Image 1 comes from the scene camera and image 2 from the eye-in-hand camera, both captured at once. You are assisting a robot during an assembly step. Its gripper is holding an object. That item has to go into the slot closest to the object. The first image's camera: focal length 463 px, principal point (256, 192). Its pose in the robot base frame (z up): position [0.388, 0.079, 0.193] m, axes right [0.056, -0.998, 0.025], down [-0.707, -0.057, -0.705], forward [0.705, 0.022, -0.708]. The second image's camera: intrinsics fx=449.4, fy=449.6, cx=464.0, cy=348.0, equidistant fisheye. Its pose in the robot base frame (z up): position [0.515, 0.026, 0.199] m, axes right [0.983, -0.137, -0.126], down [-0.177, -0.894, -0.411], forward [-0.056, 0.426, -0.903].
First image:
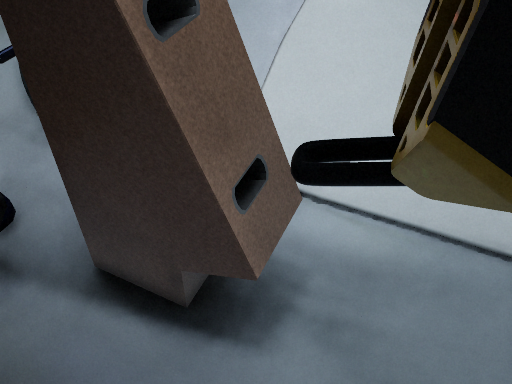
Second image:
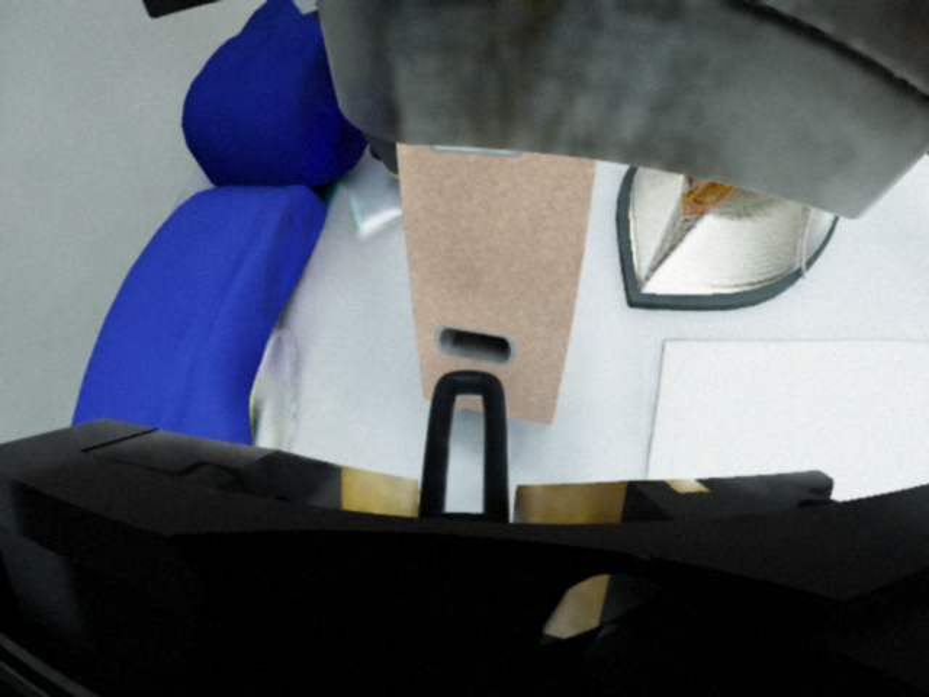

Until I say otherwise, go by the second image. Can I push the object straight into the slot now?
Not yet. Swing the object's tail end 15° left and 6° towards the camera, pivoting on its leading end. Shift the object 2 mm left and 7 mm away from the camera. Then slide it straight in.
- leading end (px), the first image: (291, 163)
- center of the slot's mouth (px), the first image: (251, 183)
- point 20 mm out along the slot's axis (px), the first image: (299, 183)
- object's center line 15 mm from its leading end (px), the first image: (335, 162)
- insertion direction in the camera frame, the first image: [-0.84, -0.01, 0.55]
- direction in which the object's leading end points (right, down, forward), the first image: [-0.96, 0.01, 0.29]
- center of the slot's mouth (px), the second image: (474, 345)
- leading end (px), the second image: (469, 373)
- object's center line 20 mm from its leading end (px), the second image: (466, 440)
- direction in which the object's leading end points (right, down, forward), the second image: [0.04, -0.79, 0.61]
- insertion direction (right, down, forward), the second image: [0.27, -0.65, 0.71]
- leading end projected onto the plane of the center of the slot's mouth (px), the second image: (485, 332)
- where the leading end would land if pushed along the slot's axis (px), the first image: (249, 164)
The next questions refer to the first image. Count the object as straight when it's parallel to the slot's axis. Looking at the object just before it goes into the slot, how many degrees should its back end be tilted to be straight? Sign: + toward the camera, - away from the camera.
+16°
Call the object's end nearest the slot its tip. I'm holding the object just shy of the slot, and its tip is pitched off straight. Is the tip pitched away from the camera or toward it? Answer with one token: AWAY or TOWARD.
TOWARD
